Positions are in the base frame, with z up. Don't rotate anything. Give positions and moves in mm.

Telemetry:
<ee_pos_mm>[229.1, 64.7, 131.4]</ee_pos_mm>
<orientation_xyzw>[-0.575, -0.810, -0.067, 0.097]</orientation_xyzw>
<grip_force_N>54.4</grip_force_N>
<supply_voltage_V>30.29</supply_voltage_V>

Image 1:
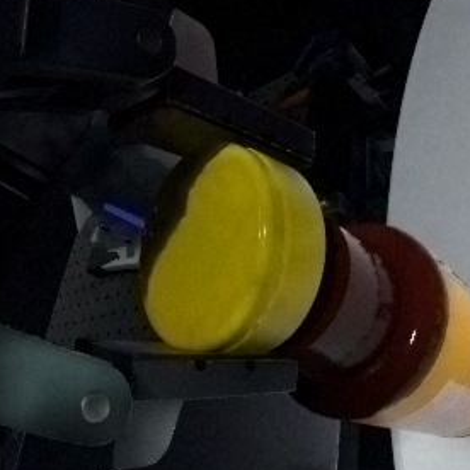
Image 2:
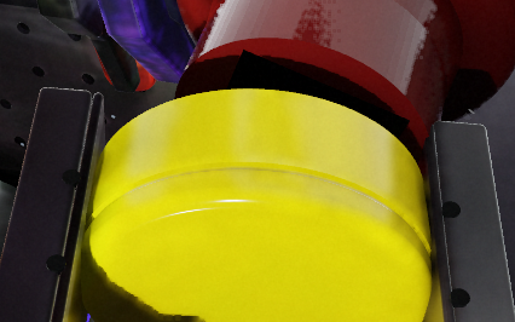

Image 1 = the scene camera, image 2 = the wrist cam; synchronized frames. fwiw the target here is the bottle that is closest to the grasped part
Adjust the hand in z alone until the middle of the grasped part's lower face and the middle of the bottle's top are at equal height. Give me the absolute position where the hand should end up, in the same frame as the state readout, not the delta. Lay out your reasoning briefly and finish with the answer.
Now at [229.1, 64.7, 131.4]
Move by [0.0, 0.0, -8.0]
x: 229.1 + 0.0 = 229.1
y: 64.7 + 0.0 = 64.7
z: 131.4 - 8.0 = 123.4
So: [229.1, 64.7, 123.4]
